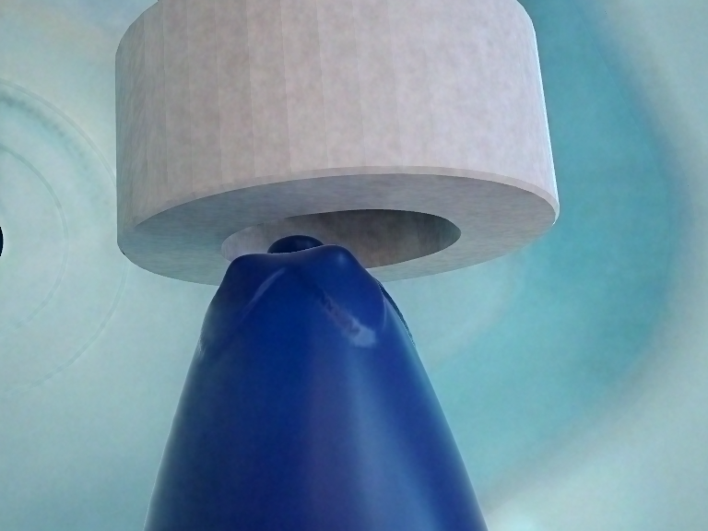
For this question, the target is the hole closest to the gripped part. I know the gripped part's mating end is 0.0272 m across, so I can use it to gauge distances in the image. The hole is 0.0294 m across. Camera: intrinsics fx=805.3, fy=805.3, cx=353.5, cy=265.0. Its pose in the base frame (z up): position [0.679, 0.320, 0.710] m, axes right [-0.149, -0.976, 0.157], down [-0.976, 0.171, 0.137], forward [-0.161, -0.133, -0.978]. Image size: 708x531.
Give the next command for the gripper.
Tilt the gripped part's tail end 14° farther from the camera, pivoting on its leading end. Shift the gripped part 5.3 mm right and 3.9 mm farther from the camera. Then guide it straight in.
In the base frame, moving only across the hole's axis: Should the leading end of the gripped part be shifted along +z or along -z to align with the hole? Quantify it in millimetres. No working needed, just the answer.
-z, 3.0 mm
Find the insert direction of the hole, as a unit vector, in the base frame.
[0.92, -0.12, -0.36]
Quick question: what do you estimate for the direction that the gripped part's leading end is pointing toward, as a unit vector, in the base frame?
[0.81, -0.12, -0.58]
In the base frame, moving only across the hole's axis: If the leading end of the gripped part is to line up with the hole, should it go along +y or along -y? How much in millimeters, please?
-y, 5.5 mm
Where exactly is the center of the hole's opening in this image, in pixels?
[340, 245]
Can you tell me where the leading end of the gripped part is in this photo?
[296, 243]
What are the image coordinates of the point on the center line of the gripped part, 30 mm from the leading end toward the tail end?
[313, 504]
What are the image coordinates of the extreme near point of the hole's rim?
[342, 210]
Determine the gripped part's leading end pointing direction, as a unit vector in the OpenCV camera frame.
[-0.09, -0.89, 0.45]
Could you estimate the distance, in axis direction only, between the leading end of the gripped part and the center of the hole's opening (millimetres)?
0.4 mm
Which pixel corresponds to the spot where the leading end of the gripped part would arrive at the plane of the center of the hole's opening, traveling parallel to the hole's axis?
[296, 240]
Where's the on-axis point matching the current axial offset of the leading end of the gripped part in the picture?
[341, 248]
